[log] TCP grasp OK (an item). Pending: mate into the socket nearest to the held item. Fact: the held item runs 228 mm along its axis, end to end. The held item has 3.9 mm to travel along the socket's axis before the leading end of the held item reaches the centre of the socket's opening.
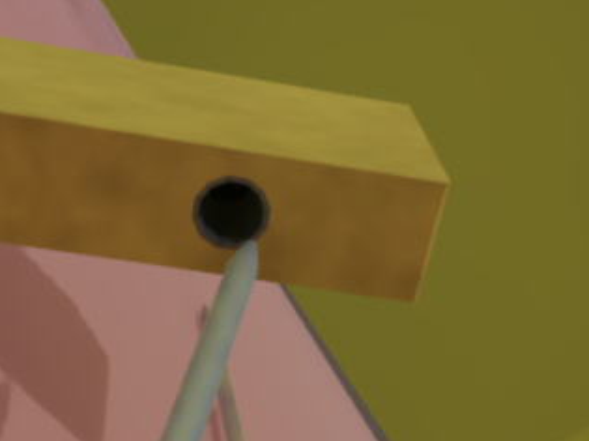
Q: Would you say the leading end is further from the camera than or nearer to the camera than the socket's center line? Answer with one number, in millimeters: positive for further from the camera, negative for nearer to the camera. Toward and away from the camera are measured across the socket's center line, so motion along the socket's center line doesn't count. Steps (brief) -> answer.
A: Leading end at (250, 244), socket at (231, 213)
Gap along the axis ≈ 3.9 mm
Pushed straight in, it lands at (249, 233)
Its miss has a component of 22.6 px further from the camera
Scale that way ≈ 6.77 px/mm
Offset = 22.6 / 6.77 = 3.3 mm
So: 3.3
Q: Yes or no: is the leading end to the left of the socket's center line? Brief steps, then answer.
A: Leading end at (250, 244), socket at (231, 213)
Gap along the axis ≈ 3.9 mm
Pushed straight in, it lands at (249, 233)
Its miss has a component of 15.5 px to the right
Scale that way ≈ 7.21 px/mm
Offset = 15.5 / 7.21 = 2.1 mm
So: no
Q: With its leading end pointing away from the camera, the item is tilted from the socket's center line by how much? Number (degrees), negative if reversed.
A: -1
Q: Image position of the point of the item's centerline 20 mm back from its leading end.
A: (225, 315)
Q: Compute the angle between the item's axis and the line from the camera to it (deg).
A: 27
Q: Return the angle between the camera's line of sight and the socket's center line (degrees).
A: 22
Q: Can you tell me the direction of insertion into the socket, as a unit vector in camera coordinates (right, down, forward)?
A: [-0.04, -0.53, 0.84]
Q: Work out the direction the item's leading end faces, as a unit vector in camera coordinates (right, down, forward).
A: [0.17, -0.57, 0.81]
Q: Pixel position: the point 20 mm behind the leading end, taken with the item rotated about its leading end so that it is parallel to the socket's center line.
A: (259, 309)
